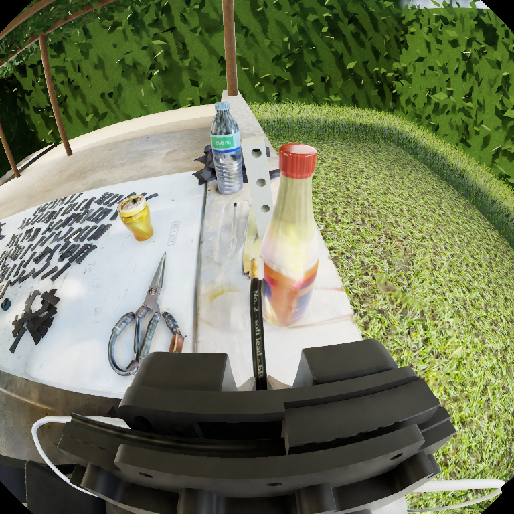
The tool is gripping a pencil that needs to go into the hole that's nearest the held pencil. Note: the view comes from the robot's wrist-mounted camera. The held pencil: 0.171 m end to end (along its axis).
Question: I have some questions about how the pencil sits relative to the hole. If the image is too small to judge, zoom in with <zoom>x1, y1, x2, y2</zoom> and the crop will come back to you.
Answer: <zoom>160, 160, 350, 350</zoom>
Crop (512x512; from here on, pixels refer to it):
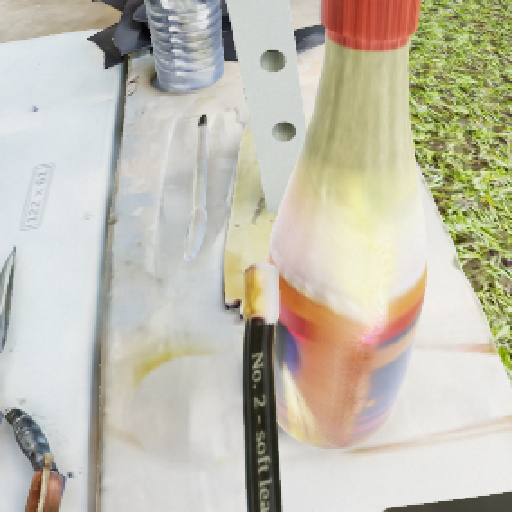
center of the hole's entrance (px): (272, 61)
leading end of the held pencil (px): (261, 272)
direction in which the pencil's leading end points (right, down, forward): [-0.03, -0.75, 0.66]
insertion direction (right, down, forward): [-0.01, -0.71, 0.70]
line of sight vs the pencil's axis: 50 degrees
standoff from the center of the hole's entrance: 15.3 cm
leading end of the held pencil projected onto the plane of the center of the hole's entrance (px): (257, 61)
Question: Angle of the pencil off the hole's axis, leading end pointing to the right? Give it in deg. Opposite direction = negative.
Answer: -1
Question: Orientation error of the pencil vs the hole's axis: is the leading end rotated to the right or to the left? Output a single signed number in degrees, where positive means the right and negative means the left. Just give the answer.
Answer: -1
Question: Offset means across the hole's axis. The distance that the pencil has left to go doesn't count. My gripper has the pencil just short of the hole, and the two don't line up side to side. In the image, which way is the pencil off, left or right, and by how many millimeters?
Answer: Left, 8 mm
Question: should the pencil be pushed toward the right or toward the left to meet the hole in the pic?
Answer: toward the right
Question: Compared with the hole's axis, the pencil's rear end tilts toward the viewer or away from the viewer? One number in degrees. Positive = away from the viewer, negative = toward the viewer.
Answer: +4
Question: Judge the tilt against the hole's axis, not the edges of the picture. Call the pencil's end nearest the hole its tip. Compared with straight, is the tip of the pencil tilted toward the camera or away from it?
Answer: The tip is tilted 4° toward the camera.
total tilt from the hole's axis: 4 degrees
